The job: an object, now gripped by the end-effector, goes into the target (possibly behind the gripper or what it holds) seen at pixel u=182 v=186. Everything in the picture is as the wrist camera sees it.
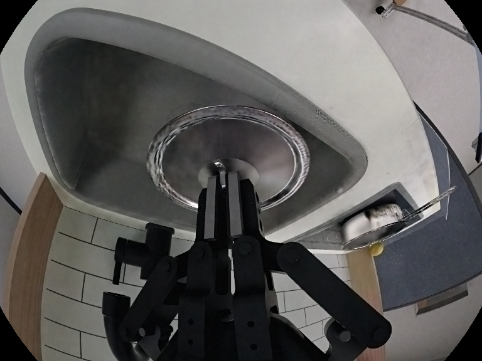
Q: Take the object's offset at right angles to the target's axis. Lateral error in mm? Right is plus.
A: 28.8 mm

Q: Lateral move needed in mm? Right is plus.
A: -28.8 mm

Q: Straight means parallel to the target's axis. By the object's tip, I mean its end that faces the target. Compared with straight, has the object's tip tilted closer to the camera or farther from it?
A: Farther from the camera.

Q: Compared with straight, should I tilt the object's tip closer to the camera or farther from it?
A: Closer to the camera.

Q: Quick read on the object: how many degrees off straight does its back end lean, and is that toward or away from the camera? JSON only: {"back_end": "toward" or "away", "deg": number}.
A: {"back_end": "toward", "deg": 2}

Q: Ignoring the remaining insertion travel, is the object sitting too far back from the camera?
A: No.

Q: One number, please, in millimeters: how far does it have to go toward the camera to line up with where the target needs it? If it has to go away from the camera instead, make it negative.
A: -23.5 mm
